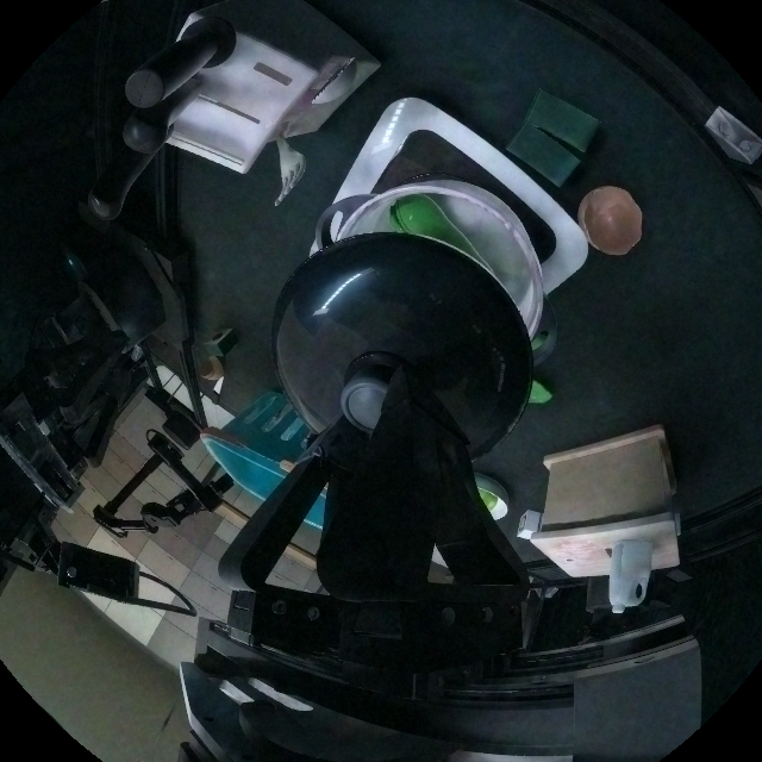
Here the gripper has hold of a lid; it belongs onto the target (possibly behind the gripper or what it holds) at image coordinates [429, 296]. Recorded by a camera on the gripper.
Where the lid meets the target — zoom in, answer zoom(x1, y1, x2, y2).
zoom(180, 150, 610, 580)
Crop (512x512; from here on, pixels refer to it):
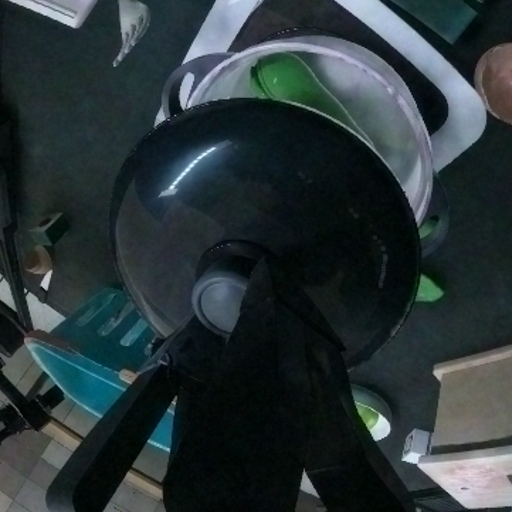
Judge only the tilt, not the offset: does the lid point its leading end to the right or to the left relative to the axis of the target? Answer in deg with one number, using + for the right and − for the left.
-1
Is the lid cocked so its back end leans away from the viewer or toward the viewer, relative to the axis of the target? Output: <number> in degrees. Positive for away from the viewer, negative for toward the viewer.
-15
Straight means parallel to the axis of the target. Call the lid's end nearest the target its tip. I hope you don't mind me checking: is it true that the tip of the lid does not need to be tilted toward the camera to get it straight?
No
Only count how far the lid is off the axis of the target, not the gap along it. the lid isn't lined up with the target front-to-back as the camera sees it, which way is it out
back, away from the camera
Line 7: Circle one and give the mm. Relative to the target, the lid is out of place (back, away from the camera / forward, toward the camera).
Back, away from the camera, 9.1 mm
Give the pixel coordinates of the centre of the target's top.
[297, 174]
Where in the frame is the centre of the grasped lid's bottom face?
[254, 261]
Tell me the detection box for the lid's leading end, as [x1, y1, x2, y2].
[116, 96, 419, 375]
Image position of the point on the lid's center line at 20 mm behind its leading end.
[238, 292]
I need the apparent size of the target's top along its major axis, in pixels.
262
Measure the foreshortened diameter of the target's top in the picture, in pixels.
218
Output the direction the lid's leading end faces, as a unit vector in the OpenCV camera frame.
[0.29, -0.52, 0.80]
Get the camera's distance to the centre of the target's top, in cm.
17.0 cm
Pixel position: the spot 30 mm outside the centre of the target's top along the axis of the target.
[276, 213]
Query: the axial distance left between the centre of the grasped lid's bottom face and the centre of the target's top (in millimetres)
47.9
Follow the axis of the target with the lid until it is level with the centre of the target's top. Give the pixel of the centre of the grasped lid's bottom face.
[292, 191]
